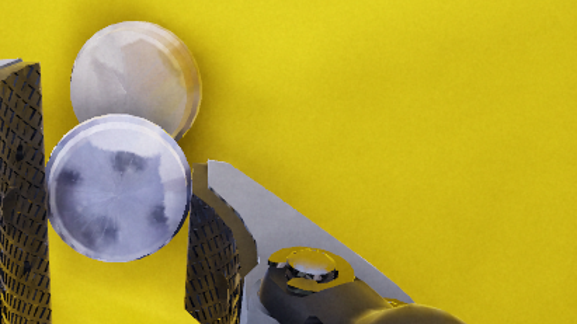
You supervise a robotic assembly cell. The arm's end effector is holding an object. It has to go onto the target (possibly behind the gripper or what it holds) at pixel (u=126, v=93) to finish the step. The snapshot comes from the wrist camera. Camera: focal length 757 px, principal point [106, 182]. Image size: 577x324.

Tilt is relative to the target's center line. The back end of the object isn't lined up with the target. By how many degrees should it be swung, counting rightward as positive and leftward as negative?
-22°

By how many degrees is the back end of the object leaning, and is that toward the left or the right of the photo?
22°, toward the right.

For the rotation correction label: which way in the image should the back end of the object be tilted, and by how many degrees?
Left, 22°

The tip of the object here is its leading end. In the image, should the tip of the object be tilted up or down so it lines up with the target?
up

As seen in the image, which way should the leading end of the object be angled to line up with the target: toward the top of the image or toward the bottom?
top

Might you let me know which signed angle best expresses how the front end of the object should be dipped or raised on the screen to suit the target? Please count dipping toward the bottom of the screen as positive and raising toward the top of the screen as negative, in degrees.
-3°

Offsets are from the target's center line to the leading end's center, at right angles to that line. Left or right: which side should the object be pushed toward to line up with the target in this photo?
left

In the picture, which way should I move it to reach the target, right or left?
left

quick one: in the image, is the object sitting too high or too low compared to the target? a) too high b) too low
b

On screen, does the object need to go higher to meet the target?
Yes

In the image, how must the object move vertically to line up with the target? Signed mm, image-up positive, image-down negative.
+14.3 mm
